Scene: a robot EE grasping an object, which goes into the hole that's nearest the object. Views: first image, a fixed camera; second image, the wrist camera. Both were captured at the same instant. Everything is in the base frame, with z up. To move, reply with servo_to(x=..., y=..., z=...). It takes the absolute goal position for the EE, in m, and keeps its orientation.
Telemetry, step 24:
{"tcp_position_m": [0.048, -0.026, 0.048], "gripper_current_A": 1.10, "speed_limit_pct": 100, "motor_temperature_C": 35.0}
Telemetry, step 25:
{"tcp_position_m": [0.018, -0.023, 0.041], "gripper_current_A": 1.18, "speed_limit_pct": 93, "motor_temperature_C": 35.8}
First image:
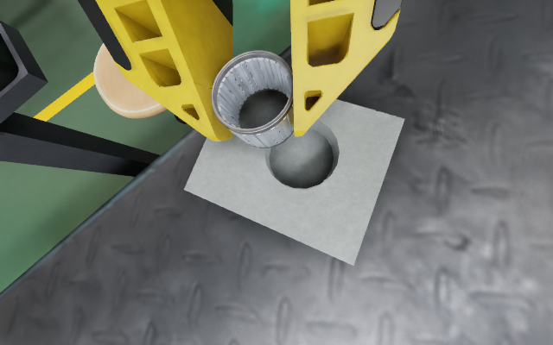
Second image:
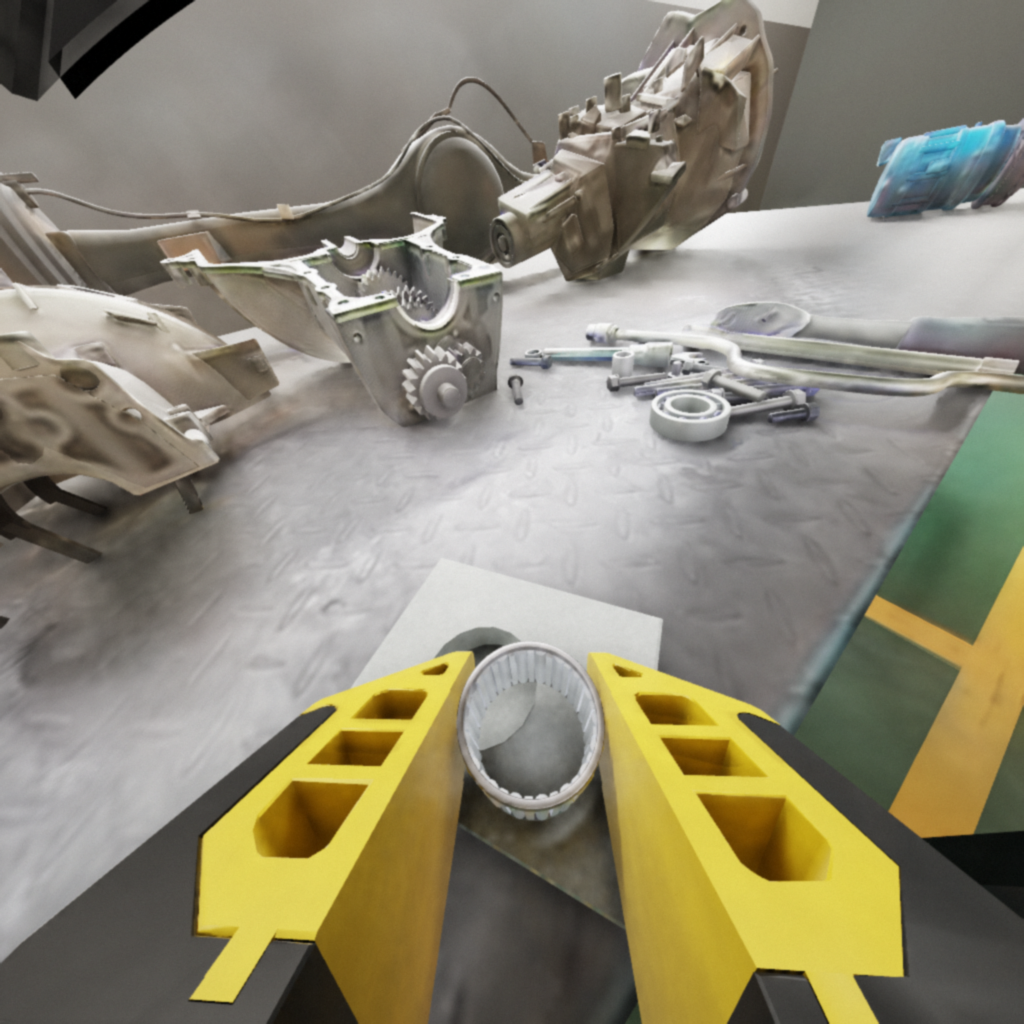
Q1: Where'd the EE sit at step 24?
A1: [0.048, -0.026, 0.048]
